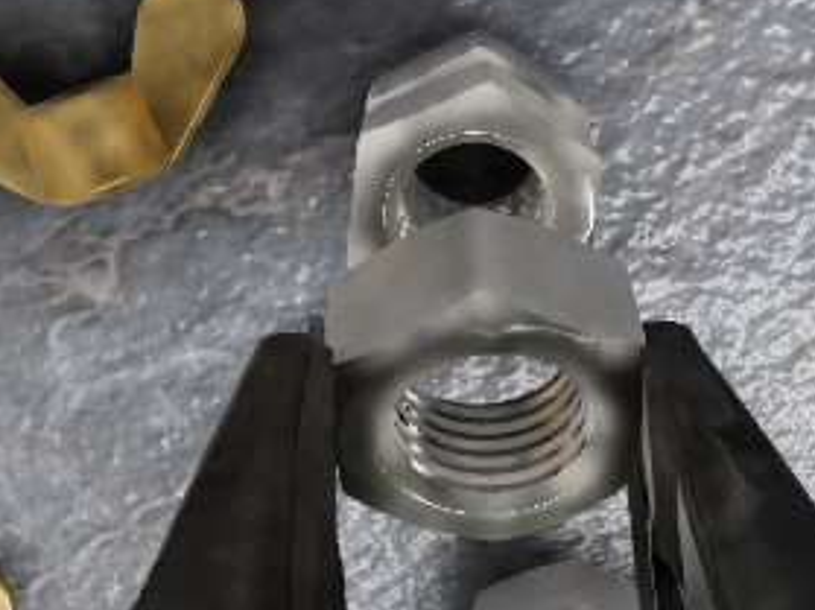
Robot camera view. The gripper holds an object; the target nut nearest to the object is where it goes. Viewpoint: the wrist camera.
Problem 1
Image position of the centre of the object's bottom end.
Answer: (481, 330)
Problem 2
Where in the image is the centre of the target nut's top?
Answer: (472, 218)
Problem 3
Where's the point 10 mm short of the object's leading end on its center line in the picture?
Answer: (489, 411)
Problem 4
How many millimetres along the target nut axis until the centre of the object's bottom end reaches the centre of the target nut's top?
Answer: 21 mm
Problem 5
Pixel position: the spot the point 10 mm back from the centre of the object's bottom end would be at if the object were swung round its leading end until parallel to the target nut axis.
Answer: (485, 380)
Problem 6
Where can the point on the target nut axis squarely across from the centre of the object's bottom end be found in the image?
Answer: (477, 295)
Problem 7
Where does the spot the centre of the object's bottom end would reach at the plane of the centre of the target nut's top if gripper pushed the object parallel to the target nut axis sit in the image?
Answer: (476, 248)
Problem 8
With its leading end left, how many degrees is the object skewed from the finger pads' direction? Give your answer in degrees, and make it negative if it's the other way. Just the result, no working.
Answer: 0
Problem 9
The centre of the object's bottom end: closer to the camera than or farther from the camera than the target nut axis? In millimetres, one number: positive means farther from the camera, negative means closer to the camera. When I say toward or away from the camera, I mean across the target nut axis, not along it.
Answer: 3
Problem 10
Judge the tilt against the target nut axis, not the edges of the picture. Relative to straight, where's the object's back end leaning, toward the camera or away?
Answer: It's leaning away from the camera.
